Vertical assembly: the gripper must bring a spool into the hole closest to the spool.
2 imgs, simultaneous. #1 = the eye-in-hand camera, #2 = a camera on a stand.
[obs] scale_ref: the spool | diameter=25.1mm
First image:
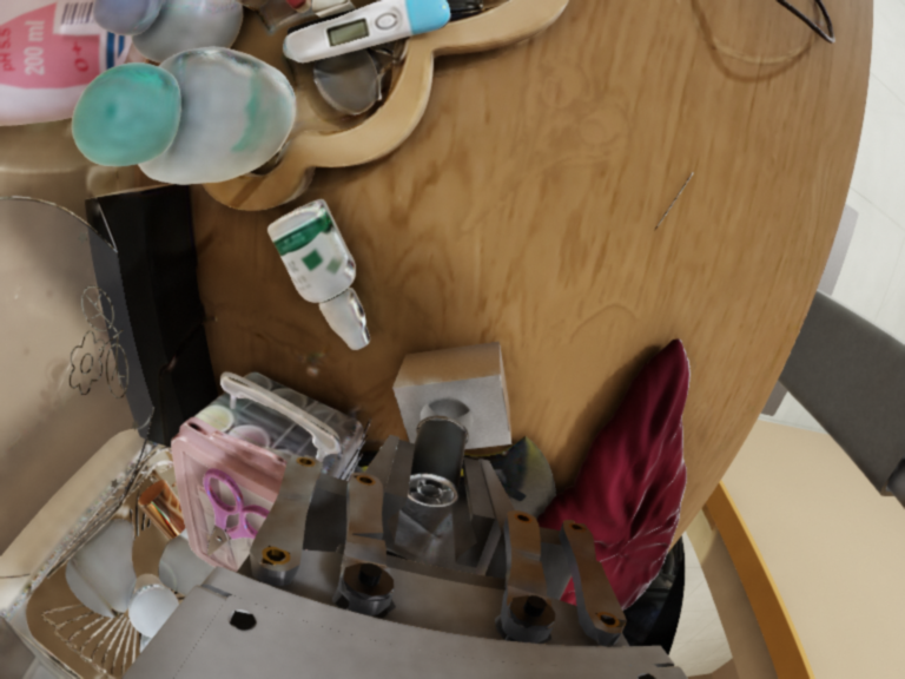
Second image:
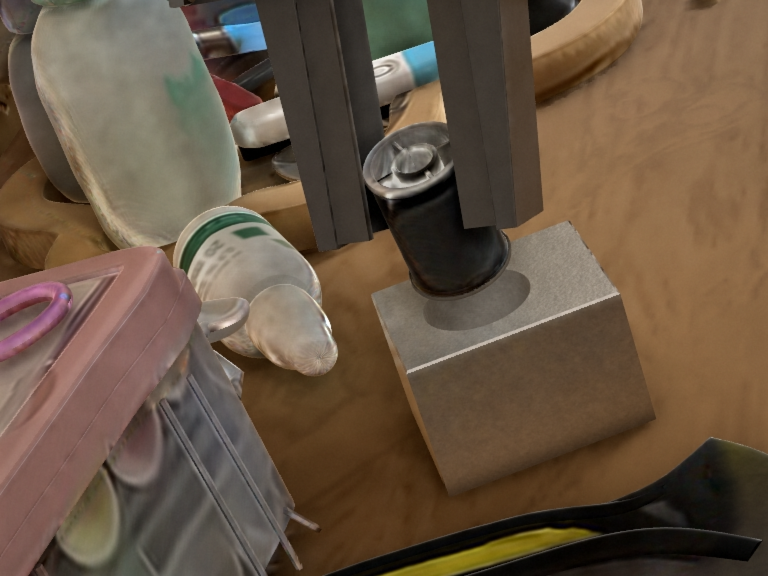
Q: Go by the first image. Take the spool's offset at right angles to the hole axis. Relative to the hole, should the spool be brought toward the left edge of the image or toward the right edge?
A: It should be brought toward the right edge.
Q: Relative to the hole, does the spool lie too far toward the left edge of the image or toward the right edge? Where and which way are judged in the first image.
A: It lies too far toward the left edge.
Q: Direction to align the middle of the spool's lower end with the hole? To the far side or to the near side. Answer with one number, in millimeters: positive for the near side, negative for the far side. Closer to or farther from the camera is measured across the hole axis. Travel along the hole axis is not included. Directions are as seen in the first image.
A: 0.6
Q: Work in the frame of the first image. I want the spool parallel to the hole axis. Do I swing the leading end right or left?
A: left
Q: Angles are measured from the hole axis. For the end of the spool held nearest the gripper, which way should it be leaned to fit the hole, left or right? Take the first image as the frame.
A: right
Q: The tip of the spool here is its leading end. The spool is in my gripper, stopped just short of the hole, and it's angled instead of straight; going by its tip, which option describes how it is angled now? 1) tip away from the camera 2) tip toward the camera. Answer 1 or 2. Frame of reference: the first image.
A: 2
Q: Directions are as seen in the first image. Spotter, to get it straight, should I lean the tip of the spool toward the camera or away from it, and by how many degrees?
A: Away from the camera, 13°
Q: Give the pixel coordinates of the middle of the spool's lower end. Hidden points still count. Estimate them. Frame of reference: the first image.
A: (442, 433)
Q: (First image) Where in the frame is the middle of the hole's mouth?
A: (446, 419)
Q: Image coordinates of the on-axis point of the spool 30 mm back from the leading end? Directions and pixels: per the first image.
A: (431, 485)
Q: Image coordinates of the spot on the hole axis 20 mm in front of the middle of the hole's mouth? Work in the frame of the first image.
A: (442, 445)
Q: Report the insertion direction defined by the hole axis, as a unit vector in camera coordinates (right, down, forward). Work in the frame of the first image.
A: [0.08, -0.41, 0.91]
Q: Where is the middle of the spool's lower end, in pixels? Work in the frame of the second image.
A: (460, 262)
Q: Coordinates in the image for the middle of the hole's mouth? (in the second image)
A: (476, 299)
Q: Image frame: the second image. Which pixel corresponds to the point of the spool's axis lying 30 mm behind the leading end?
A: (417, 168)
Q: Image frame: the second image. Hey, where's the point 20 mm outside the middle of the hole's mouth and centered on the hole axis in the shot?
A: (453, 227)
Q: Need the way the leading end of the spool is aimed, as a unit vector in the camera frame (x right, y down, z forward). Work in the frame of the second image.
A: [0.34, 0.70, 0.63]
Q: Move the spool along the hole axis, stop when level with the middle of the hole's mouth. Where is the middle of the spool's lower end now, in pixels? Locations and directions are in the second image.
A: (473, 301)
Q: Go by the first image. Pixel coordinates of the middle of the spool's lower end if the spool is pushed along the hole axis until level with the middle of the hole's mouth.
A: (444, 420)
